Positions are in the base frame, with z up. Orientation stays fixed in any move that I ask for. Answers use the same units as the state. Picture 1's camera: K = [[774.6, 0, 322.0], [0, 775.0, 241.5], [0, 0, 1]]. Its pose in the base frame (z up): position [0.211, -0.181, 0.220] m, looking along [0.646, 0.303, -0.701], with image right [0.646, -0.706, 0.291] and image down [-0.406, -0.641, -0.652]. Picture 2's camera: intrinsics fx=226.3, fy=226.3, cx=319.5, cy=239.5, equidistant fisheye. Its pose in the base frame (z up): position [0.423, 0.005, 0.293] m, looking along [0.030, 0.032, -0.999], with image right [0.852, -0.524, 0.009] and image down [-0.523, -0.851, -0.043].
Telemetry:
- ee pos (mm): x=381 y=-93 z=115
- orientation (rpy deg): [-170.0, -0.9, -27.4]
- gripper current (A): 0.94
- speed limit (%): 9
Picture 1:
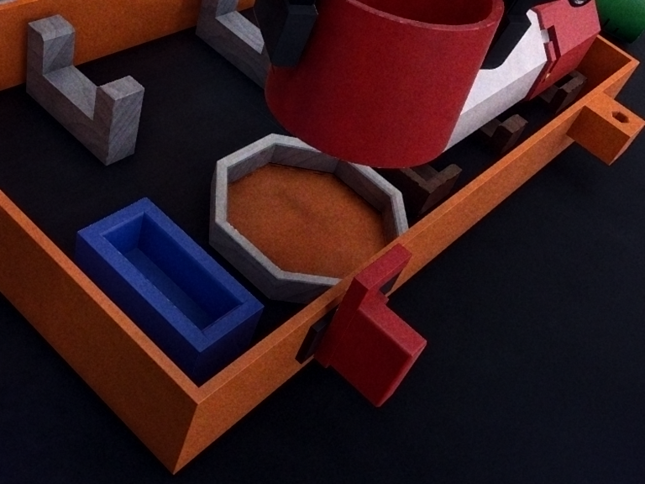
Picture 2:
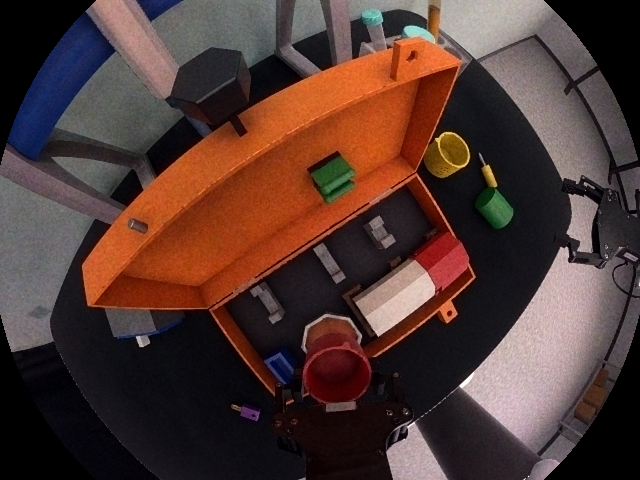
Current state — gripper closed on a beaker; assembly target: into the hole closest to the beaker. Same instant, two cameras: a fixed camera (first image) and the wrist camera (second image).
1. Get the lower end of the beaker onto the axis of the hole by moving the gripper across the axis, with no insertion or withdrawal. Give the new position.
x=381 y=-92 z=115

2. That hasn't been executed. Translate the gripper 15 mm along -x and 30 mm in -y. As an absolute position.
x=366 y=-123 z=115
